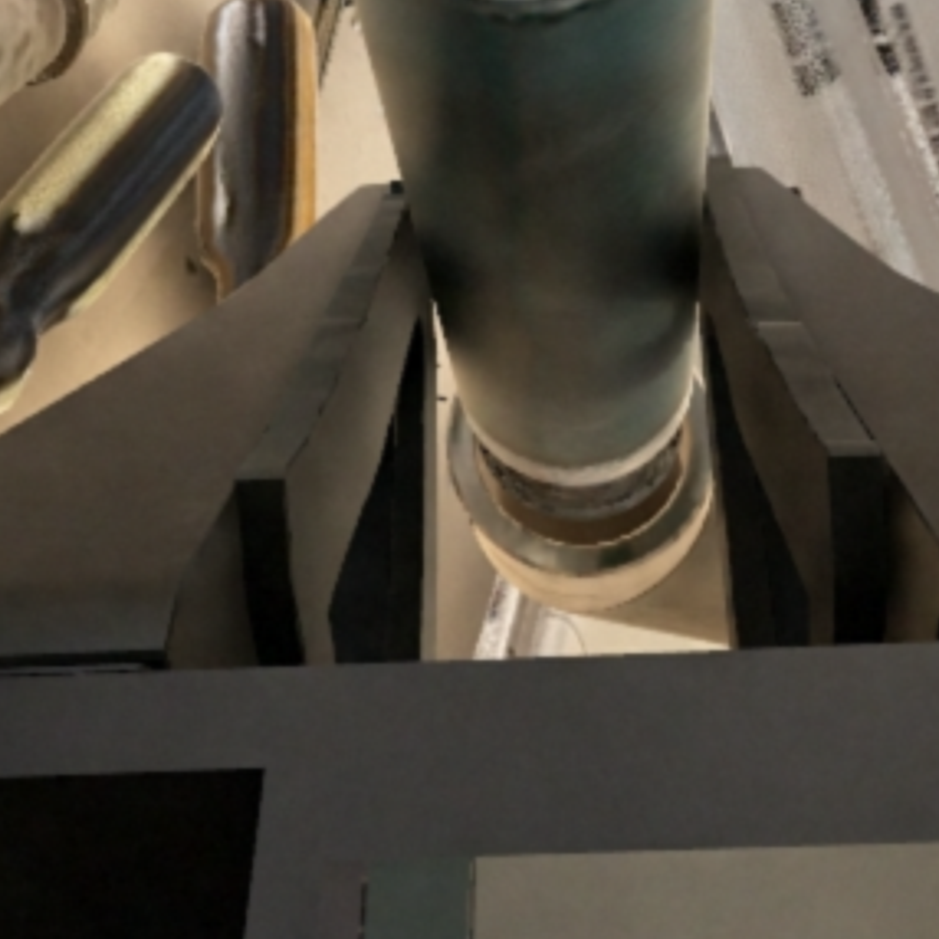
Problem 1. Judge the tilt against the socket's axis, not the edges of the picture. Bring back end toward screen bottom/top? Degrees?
Toward screen bottom, 5°
